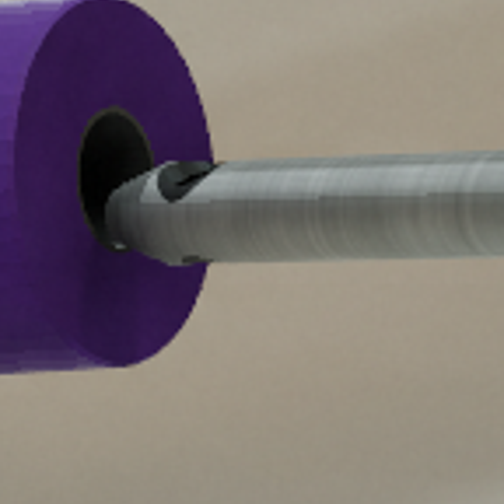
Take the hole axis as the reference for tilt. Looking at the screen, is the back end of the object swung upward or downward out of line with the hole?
downward

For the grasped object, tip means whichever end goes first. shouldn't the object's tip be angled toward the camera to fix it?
yes

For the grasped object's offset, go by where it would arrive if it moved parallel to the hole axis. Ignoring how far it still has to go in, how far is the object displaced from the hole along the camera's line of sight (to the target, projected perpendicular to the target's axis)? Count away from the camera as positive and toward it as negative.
-1 mm

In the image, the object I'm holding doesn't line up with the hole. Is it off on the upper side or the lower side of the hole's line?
lower

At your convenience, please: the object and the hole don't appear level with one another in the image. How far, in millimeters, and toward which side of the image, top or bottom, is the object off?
Toward the bottom, 3 mm
